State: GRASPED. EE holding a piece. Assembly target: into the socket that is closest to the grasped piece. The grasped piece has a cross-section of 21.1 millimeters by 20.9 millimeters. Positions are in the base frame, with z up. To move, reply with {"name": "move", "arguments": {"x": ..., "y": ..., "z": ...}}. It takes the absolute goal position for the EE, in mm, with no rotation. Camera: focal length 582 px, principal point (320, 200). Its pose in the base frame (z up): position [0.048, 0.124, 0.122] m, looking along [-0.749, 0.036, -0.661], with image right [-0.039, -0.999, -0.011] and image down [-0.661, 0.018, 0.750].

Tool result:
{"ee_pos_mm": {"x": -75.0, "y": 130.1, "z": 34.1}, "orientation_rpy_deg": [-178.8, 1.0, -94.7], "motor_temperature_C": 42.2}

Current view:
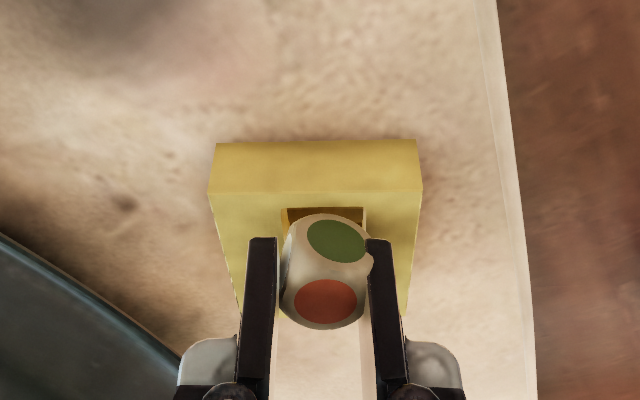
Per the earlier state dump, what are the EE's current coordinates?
{"x": -75.0, "y": 130.1, "z": 34.1}
